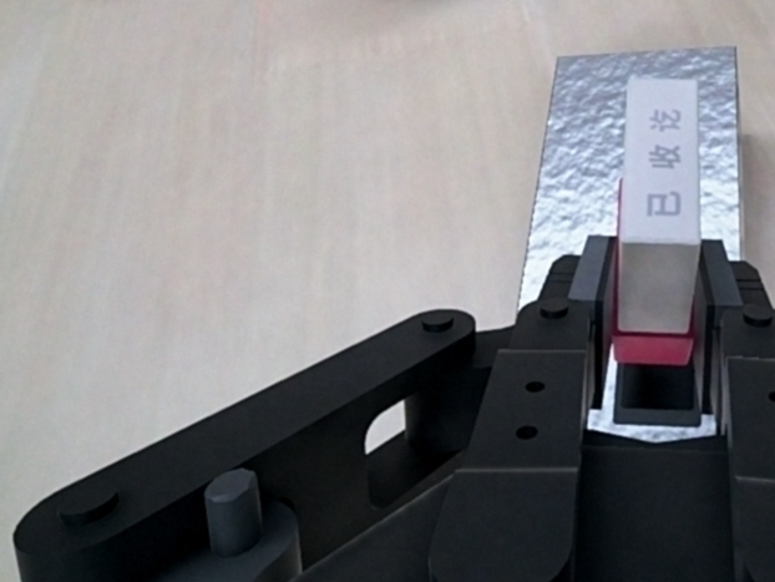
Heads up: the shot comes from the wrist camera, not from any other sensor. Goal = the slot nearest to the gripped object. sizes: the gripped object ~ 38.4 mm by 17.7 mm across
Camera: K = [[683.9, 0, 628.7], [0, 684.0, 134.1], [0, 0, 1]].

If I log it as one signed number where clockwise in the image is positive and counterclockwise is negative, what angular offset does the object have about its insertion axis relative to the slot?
-2°

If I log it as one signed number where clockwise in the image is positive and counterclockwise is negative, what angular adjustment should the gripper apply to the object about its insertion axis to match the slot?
2°

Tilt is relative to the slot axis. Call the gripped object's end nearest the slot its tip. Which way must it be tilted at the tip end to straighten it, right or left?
right

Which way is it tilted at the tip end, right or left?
left

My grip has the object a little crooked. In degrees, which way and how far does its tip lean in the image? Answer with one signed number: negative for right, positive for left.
8°

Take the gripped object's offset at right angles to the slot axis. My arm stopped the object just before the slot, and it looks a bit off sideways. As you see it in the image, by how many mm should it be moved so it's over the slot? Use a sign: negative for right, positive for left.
+3 mm

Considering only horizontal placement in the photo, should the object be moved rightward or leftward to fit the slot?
It should be moved leftward.

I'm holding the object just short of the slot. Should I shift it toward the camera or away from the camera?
I should shift it toward the camera.

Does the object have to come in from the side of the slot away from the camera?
Yes

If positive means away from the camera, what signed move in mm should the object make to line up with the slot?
-4 mm

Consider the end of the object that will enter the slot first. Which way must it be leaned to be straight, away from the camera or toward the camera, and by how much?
Toward the camera, 5°

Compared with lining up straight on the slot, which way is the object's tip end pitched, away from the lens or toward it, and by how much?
Away from the lens, 5°
